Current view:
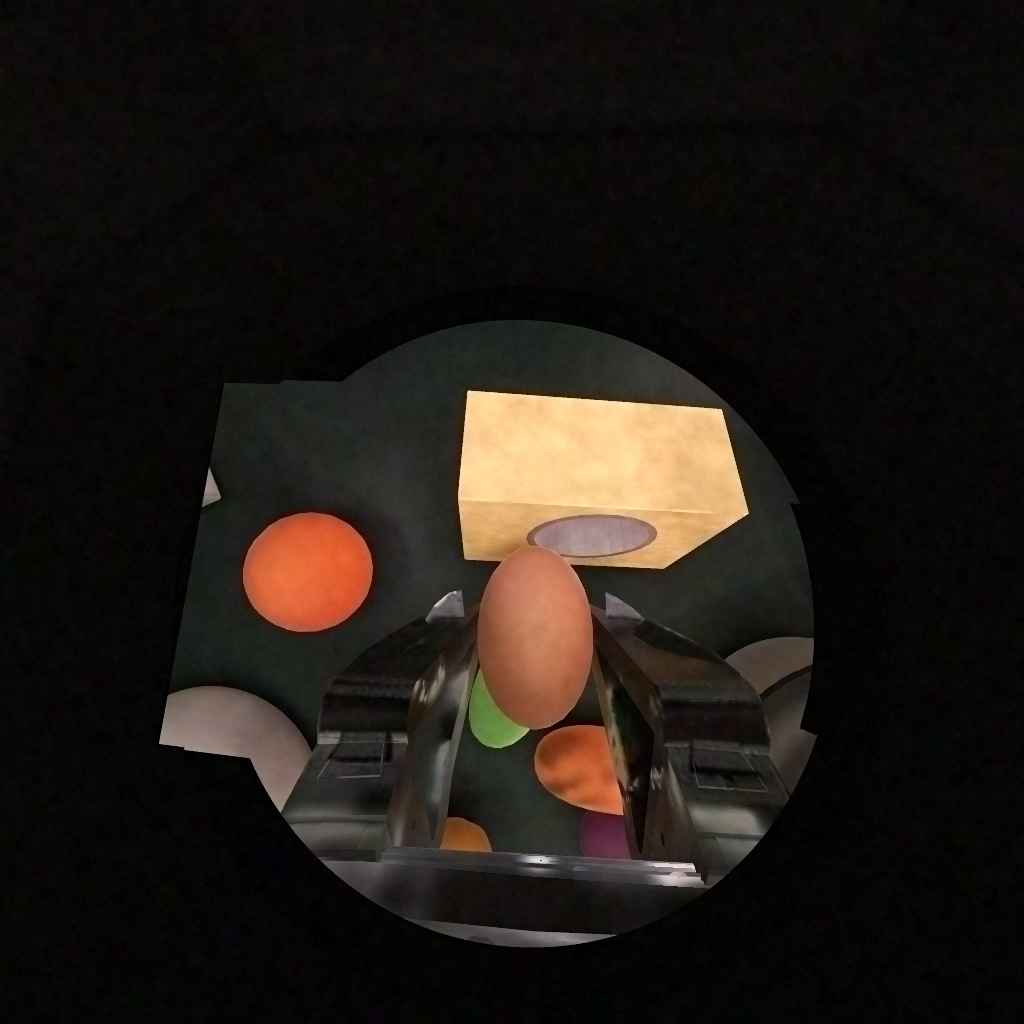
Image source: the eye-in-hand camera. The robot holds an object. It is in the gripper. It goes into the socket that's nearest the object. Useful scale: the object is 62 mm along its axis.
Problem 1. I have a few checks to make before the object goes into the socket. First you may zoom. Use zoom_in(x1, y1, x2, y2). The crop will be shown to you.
zoom_in(340, 460, 740, 860)
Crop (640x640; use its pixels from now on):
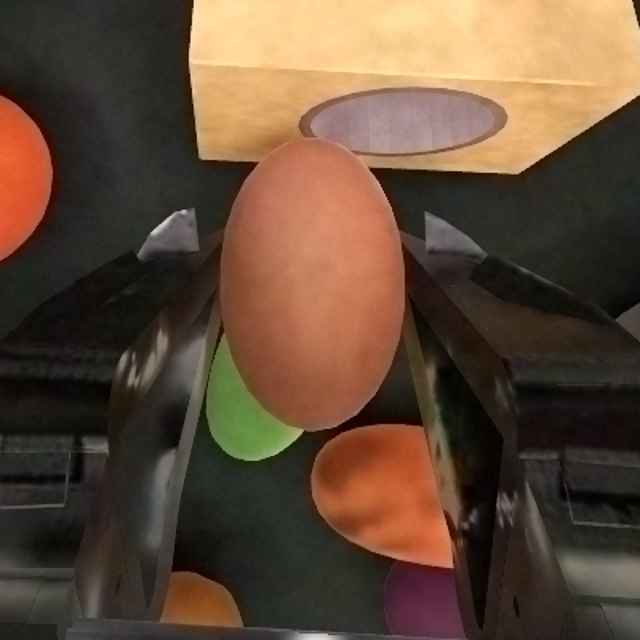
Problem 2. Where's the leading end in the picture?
x=311, y=142
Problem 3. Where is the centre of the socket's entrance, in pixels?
x=400, y=126
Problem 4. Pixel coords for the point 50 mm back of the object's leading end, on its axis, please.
x=312, y=364
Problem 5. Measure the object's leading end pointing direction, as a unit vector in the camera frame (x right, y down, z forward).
[0.03, -0.86, 0.52]
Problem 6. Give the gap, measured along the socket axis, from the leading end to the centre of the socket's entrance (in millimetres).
4 mm
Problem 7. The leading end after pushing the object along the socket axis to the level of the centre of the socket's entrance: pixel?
x=311, y=127
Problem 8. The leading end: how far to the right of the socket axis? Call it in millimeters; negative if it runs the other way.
-22
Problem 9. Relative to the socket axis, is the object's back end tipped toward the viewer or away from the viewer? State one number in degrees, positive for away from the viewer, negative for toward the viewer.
-6
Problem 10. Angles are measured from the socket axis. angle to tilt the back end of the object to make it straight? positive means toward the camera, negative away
-6°
